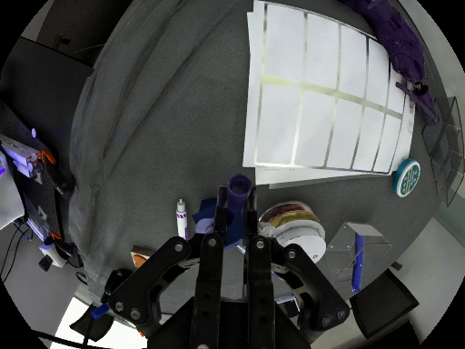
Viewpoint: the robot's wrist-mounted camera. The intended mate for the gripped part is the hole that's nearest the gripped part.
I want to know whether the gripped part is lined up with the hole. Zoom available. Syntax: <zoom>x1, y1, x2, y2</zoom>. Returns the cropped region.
<zoom>180, 130, 280, 230</zoom>
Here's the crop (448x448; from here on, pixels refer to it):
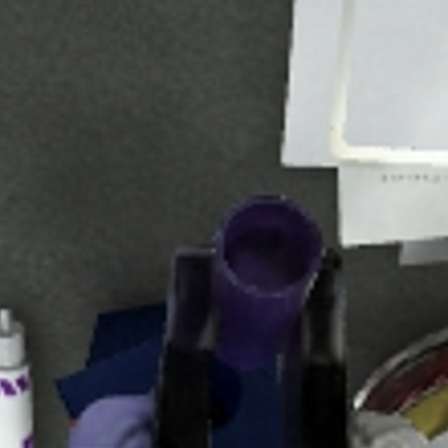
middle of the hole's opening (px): (202, 392)
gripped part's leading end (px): (248, 331)
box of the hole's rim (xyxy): [163, 355, 242, 430]
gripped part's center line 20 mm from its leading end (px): (255, 300)
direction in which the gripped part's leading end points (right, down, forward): [-0.05, 0.40, 0.91]
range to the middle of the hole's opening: 16.8 cm
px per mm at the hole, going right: 4.7
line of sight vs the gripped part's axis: 15°
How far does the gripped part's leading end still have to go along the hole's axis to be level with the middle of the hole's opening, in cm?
Unclear from this far: roughly 2.30 to 4.00 cm. A closer look would settle it.
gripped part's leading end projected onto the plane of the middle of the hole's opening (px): (232, 379)
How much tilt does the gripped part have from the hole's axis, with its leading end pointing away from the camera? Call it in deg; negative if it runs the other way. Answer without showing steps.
8
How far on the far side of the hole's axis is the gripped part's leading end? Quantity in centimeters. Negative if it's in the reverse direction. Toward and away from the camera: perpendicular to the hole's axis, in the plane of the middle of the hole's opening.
0.46
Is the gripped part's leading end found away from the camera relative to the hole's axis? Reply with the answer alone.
yes
